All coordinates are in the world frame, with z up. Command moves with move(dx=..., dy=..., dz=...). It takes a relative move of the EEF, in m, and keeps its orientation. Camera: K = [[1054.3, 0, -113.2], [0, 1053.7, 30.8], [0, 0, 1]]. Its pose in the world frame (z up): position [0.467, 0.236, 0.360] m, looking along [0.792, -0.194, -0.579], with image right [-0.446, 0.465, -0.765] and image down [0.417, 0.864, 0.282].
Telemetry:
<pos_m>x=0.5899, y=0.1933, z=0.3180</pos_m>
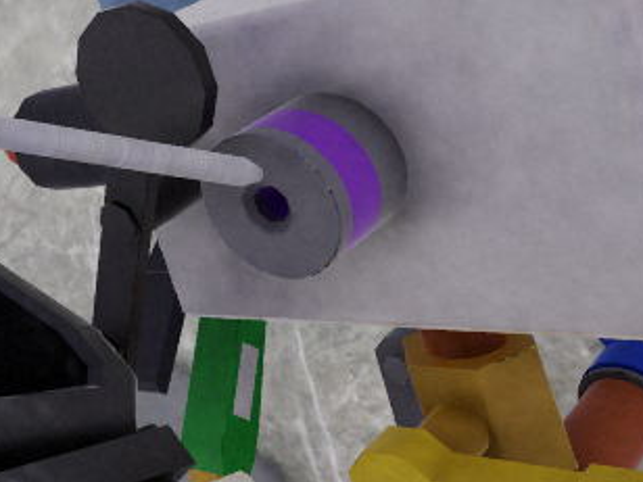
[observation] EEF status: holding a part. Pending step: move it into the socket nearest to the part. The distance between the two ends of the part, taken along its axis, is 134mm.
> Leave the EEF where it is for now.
move(dx=0.0000, dy=0.0000, dz=0.0000)
